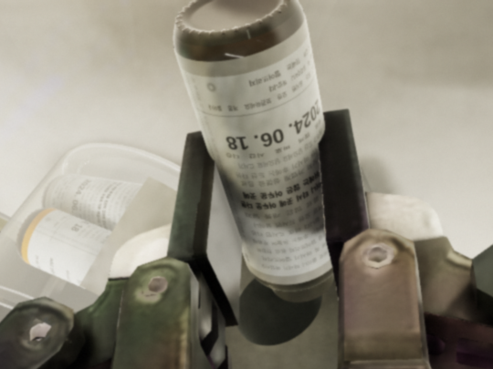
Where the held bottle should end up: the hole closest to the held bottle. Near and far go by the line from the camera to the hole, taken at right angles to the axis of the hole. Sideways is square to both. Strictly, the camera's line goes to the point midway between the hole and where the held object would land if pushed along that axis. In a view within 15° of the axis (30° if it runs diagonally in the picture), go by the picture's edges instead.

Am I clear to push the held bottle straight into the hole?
Not yet. Tilt the held bottle's tail end 12.6° to the left, pivoting on its leading end. Shift the held bottle 9.0 mm to the left and 8.0 mm away from the viewer. Then push it straight in.
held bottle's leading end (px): (302, 277)
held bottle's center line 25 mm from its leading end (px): (282, 201)
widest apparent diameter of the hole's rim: 95 px
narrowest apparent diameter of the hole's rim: 72 px
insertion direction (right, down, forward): [0.39, 0.63, 0.67]
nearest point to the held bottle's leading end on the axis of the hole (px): (259, 278)
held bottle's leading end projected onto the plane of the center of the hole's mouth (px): (318, 303)
